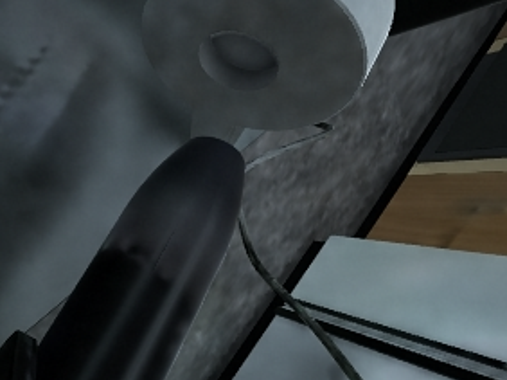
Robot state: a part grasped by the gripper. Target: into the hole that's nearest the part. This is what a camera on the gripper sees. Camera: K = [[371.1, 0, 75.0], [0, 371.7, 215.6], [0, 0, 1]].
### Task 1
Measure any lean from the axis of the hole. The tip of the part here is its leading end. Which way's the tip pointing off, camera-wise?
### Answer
Away from the camera.

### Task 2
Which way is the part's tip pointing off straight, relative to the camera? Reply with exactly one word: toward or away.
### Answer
away

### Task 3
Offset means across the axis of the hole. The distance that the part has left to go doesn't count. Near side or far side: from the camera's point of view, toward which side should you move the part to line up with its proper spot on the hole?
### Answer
Near side

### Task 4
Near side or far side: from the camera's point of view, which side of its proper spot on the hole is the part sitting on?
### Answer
Far side

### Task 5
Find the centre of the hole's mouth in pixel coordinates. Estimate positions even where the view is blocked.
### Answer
(236, 63)

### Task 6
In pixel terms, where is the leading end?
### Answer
(214, 156)

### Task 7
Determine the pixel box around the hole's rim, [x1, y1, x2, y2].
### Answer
[198, 30, 278, 90]

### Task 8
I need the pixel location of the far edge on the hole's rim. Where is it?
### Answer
(224, 86)

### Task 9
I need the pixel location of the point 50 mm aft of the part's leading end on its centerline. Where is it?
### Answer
(157, 259)

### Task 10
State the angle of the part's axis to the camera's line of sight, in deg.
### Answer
53°

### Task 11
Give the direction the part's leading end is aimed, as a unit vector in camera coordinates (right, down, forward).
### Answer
[0.53, -0.78, 0.33]

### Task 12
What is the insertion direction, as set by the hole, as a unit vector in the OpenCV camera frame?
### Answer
[0.52, -0.84, 0.16]

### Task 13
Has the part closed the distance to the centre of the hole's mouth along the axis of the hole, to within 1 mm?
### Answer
no

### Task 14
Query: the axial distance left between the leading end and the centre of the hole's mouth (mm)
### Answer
34 mm

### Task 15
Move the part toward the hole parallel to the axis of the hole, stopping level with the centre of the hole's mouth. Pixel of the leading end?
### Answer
(252, 89)

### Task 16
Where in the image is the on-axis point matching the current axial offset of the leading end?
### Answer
(195, 133)
